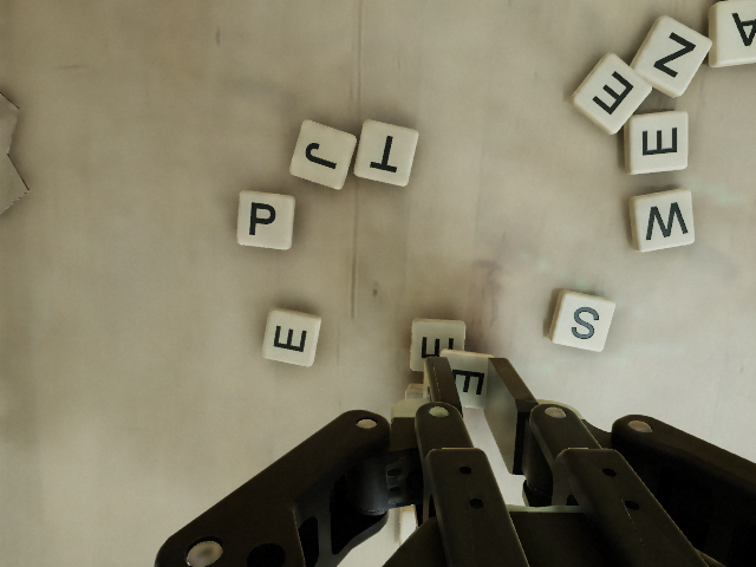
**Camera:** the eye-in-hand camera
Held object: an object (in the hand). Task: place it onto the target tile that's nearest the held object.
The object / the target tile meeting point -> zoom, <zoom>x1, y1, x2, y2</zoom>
<zoom>370, 260, 550, 440</zoom>
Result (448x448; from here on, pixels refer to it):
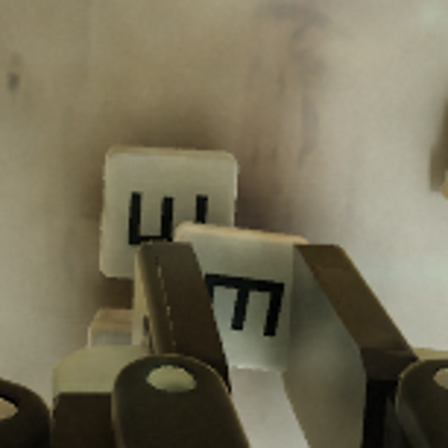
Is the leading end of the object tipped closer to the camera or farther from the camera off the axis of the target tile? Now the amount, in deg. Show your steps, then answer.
Leading end at (232, 292)
10 mm back along its center line: (245, 320)
If it were straight, that would be at (242, 318)
The difference has a component of 3.1 px farther from the camera
At about 7.18 px/mm, that's 3.1 / 7.18 = 0.4 mm
Its back end leans asin(0.4 / 10) = 2° that way, so its leading end points closer to the camera
=> 2° closer
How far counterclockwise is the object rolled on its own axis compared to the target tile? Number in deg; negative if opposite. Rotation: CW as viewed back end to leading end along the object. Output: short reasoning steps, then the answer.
Across its leading end, its midline runs from (166, 283) to (298, 300)
Matched to the target tile, that would run from (165, 288) to (299, 295)
So it's rolled about 5° clockwise
=> -5
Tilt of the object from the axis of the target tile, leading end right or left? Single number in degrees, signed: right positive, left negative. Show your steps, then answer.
Leading end at (232, 292)
10 mm back along its center line: (245, 320)
If it were straight, that would be at (242, 318)
The difference has a component of 1.9 px right
At about 7.55 px/mm, that's 1.9 / 7.55 = 0.3 mm
Its back end leans asin(0.3 / 10) = 2° that way, so its leading end points left
=> -2
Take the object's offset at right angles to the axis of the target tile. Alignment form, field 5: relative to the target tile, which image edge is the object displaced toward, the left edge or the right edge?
Right edge
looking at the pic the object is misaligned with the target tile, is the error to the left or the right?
to the right
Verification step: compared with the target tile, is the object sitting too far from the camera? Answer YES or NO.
YES
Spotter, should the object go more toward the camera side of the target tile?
Yes
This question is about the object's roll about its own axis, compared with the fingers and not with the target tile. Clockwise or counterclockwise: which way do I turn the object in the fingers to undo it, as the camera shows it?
counterclockwise
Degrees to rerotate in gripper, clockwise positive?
-6°
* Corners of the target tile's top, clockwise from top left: (106, 150), (240, 158), (230, 286), (98, 278)
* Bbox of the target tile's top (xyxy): [98, 150, 240, 286]
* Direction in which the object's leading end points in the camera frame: [0.00, -0.19, 0.98]
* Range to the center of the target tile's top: 17.6 cm
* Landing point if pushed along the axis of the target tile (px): (228, 280)
